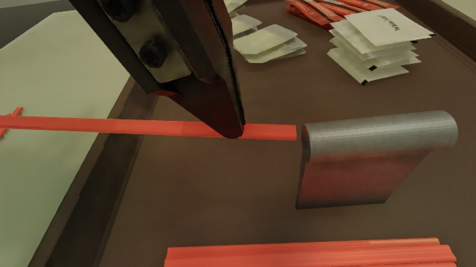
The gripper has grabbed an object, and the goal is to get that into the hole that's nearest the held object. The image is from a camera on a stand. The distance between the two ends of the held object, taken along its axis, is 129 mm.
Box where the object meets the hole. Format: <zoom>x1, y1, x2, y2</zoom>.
<zoom>220, 80, 320, 180</zoom>
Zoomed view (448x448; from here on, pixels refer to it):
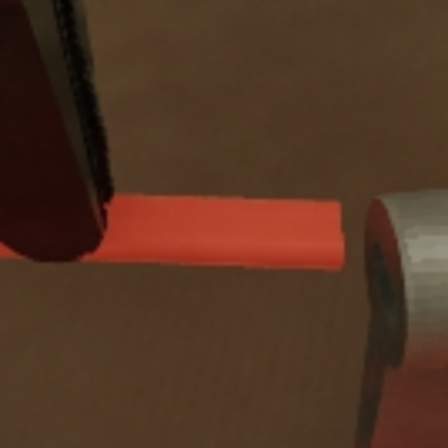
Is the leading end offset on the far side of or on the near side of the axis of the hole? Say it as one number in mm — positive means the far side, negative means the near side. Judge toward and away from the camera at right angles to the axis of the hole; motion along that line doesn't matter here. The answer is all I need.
0.7
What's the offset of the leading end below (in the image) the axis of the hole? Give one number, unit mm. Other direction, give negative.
-4.3
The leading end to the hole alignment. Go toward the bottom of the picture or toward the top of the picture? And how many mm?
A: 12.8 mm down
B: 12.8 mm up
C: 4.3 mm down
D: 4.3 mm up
C
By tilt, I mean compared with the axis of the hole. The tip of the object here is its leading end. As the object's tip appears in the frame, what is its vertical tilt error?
Tip tilted down
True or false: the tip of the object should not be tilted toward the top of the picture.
False
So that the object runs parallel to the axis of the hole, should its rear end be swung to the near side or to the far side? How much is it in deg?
Near side, 1°
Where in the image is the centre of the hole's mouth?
(384, 283)
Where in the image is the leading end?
(339, 235)
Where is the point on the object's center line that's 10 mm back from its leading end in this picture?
(217, 230)
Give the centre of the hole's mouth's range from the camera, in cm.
8.7 cm
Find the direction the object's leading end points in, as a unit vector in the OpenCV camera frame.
[0.99, 0.04, -0.10]
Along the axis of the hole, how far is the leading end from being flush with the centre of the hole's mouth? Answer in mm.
3.0 mm
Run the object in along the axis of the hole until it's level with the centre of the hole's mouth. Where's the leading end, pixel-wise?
(376, 231)
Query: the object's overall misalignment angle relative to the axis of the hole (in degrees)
8°
